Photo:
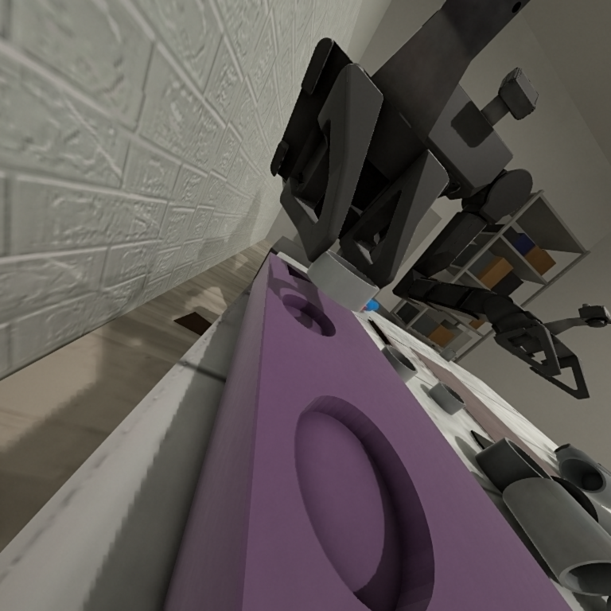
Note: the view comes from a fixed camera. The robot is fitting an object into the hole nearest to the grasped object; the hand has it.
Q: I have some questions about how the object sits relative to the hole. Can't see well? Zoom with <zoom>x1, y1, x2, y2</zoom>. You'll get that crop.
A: <zoom>260, 230, 400, 370</zoom>
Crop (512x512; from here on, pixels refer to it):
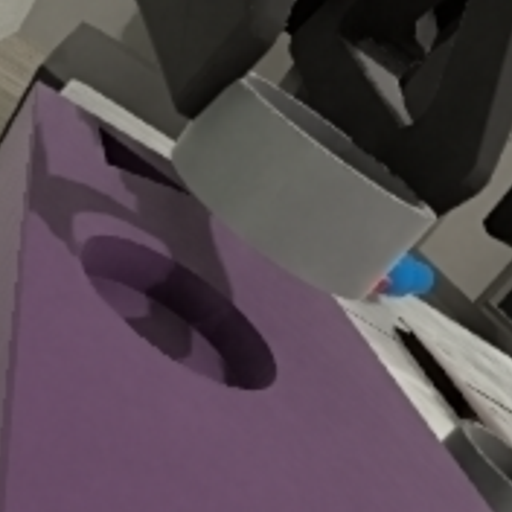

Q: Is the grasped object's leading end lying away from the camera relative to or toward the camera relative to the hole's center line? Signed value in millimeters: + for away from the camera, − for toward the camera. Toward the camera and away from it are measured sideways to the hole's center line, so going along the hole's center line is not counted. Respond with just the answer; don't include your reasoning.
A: +0.9

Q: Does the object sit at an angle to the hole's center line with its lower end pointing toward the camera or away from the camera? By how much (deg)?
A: away, 3.7 deg

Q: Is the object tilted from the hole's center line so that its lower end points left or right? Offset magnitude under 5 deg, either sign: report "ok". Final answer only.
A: ok

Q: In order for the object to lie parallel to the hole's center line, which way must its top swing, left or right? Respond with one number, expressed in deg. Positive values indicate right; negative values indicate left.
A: -1.3

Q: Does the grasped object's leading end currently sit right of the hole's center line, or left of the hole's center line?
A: right

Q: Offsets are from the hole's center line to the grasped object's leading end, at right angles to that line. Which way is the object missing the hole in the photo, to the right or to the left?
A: It's missing it to the right.

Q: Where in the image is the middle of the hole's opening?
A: (181, 306)

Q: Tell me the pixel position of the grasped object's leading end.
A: (270, 218)

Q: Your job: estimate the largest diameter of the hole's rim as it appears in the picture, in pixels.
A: 236 px

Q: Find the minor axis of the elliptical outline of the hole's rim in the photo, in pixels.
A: 83 px

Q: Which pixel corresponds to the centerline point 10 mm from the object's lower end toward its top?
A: (326, 146)

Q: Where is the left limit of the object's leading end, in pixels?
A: (175, 145)

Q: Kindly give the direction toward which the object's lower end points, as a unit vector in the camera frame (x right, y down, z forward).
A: [-0.55, 0.74, 0.39]

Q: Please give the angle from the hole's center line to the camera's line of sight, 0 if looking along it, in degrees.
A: 69.8 deg

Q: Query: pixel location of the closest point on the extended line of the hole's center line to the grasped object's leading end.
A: (253, 207)

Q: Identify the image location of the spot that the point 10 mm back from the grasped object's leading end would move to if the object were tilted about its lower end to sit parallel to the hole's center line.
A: (325, 144)

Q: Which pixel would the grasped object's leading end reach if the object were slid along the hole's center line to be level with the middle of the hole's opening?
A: (198, 315)
